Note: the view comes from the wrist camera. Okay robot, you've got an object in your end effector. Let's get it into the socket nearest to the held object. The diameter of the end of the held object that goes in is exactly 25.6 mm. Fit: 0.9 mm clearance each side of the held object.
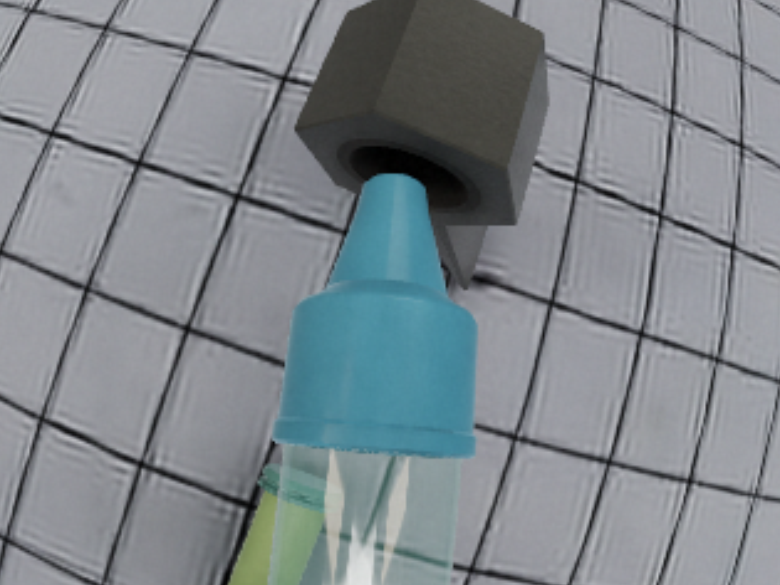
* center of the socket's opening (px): (407, 178)
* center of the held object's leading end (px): (394, 185)
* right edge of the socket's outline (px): (466, 201)
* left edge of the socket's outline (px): (348, 157)
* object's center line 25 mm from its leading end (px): (385, 317)
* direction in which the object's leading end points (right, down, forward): [0.11, -0.93, 0.36]
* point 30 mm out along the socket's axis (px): (360, 308)
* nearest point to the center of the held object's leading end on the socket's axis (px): (394, 216)
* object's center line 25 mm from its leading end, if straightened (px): (347, 312)
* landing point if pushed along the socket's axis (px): (409, 143)
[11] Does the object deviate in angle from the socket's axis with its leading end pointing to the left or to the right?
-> left
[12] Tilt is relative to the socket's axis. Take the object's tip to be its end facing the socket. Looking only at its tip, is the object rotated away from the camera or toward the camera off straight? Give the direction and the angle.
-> Away from the camera, 6.5°
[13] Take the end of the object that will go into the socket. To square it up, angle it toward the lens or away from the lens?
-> Toward the lens
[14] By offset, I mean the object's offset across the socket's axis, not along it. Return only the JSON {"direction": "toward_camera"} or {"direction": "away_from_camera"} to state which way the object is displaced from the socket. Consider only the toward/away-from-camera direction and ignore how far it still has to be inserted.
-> {"direction": "toward_camera"}
